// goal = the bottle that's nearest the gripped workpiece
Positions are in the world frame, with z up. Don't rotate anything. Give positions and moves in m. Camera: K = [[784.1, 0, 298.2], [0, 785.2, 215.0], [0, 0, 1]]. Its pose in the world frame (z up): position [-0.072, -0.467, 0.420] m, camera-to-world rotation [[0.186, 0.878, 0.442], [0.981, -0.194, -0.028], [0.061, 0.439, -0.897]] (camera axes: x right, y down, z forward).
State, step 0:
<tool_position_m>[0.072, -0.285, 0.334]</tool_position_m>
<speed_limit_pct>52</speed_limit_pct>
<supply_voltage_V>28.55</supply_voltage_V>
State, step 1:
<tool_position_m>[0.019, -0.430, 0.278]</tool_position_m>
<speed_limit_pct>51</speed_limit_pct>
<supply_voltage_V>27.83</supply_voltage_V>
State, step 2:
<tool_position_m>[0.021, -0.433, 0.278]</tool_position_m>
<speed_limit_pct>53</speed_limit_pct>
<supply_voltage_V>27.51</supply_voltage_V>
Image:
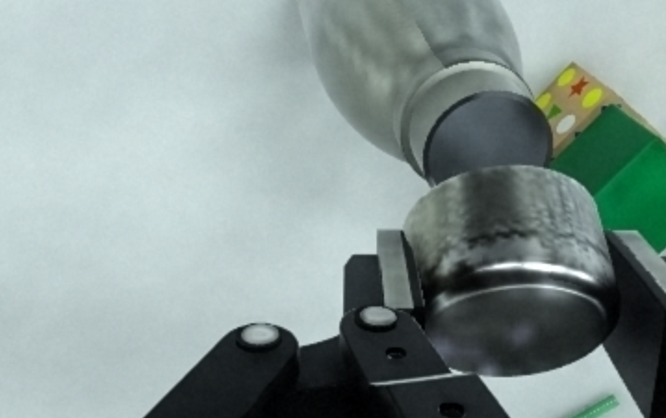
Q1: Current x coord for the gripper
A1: 0.021 m
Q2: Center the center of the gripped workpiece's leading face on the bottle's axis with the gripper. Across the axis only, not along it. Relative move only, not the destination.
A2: [-0.002, 0.007, 0.000]
